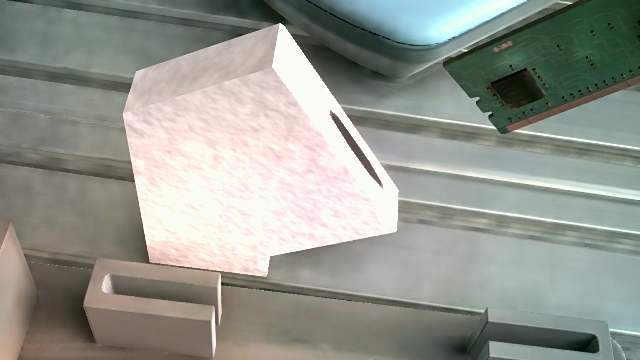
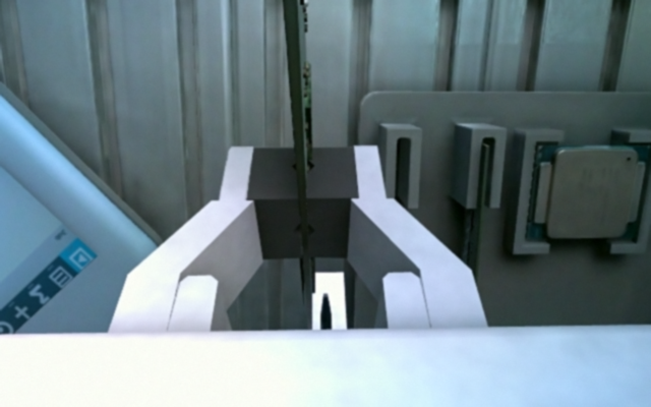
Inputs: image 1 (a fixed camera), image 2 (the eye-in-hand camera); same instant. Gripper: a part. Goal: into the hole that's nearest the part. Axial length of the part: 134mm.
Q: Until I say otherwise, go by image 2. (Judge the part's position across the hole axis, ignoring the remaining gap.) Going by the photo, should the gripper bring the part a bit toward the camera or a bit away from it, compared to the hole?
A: A bit away from the camera, 2 mm.
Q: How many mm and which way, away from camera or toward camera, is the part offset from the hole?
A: 2 mm toward the camera.
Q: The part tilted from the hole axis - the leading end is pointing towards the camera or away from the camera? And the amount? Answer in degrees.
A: Away, 11°
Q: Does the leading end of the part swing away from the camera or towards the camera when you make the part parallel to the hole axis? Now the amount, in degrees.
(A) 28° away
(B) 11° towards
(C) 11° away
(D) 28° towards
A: B
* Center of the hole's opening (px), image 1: (357, 151)
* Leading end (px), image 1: (473, 100)
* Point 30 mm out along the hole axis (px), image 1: (464, 125)
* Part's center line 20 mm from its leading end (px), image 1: (547, 69)
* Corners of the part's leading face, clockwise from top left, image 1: (442, 62), (501, 131), (501, 135), (442, 66)
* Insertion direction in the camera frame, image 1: [-0.89, 0.21, 0.41]
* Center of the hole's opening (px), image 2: (326, 331)
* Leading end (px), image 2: (310, 289)
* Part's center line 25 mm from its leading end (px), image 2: (308, 257)
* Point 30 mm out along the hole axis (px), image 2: (327, 289)
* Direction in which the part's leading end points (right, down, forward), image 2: [-0.01, 0.54, 0.84]
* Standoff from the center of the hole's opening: 33 mm
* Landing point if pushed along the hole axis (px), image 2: (311, 336)
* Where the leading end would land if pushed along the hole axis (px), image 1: (356, 130)
